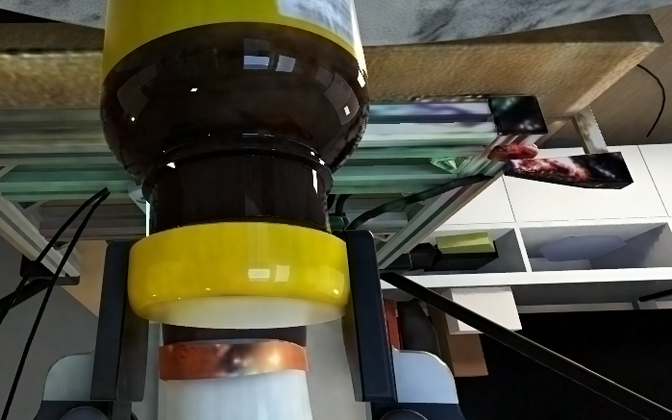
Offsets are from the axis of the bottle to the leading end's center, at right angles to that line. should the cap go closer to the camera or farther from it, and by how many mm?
farther from the camera, 3.9 mm

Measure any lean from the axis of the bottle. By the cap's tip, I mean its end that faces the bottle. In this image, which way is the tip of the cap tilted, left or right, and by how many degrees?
Right, 2 degrees
